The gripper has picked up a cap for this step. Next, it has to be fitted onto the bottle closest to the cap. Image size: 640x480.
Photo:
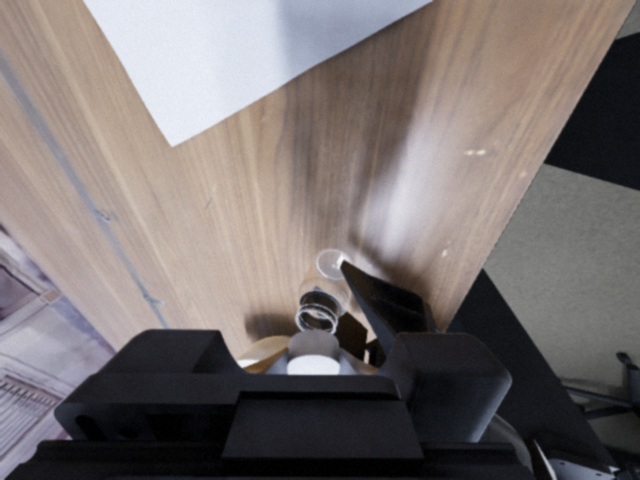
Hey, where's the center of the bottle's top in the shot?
(314, 324)
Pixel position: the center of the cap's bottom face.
(314, 344)
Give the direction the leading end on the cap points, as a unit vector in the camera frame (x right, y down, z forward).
[-0.01, -0.54, 0.84]
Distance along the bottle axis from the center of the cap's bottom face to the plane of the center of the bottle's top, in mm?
11 mm
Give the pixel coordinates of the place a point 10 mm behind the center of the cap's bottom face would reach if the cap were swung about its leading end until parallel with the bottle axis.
(311, 357)
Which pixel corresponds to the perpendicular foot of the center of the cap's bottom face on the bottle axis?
(311, 337)
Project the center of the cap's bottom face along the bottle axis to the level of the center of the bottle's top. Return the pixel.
(318, 331)
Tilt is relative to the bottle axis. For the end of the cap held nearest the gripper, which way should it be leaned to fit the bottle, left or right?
left
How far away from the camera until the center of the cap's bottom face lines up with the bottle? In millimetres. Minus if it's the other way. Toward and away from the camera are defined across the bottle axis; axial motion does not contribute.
-6
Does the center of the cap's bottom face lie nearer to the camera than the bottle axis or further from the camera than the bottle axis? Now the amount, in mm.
6 mm further
